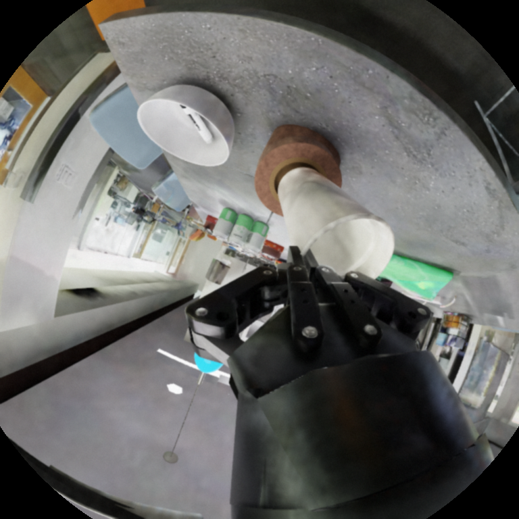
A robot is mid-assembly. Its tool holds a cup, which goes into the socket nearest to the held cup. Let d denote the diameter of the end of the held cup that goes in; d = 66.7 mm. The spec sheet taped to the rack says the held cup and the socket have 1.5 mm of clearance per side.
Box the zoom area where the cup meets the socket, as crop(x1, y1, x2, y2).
crop(200, 110, 430, 340)
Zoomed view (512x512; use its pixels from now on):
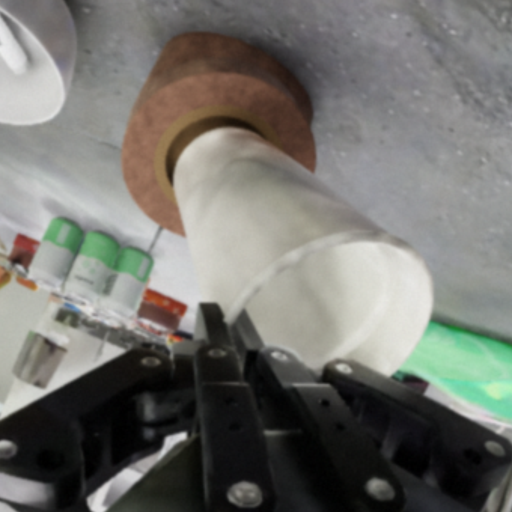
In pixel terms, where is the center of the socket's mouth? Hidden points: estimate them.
x=219, y=165
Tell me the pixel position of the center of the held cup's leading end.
x=225, y=176
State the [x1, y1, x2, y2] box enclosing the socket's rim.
[165, 116, 273, 210]
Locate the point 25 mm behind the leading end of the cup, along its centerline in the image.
x=238, y=194
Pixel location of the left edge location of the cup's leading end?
x=174, y=189
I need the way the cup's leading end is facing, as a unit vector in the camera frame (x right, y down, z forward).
[-0.12, -0.66, 0.74]
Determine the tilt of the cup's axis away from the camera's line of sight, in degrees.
29
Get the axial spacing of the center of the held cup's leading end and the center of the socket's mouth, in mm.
18
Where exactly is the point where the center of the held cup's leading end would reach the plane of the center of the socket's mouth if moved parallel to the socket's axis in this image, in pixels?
x=223, y=162
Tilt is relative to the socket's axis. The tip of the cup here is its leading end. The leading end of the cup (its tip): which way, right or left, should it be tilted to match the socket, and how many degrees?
Right, 12°
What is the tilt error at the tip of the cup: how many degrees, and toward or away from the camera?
4° away from the camera
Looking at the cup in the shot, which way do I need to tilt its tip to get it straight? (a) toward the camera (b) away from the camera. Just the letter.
a
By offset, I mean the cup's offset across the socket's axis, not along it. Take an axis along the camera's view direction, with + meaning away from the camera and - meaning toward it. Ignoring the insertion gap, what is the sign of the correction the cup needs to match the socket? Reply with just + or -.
+
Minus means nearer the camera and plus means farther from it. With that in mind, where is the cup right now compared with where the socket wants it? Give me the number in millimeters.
-2 mm
